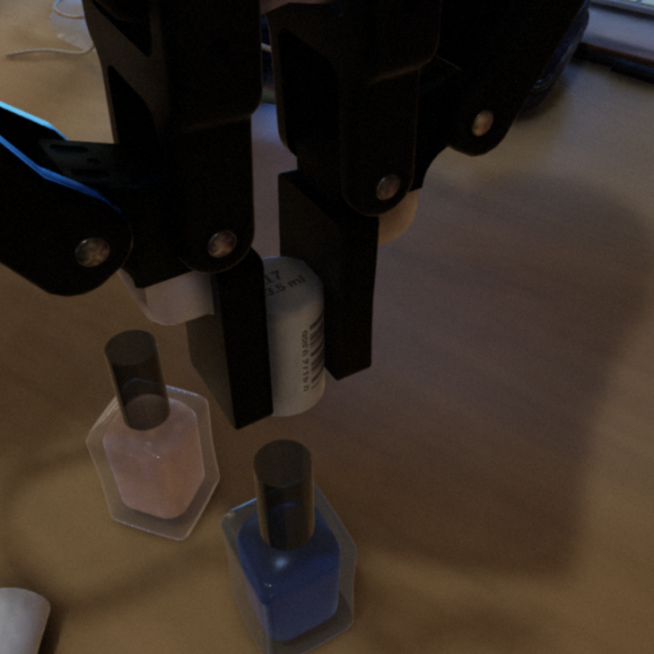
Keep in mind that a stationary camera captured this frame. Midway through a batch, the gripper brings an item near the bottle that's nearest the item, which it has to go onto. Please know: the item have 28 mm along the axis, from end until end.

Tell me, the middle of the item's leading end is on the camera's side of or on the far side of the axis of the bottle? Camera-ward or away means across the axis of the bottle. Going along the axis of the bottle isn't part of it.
Far side

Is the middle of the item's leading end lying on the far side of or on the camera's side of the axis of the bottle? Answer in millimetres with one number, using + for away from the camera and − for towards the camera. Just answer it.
5
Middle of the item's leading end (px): [282, 384]
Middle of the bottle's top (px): [282, 462]
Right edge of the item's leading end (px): [324, 382]

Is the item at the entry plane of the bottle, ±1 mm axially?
No
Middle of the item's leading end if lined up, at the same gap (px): [279, 402]
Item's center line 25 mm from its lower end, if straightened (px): [277, 291]
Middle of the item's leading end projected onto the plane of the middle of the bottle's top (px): [286, 444]
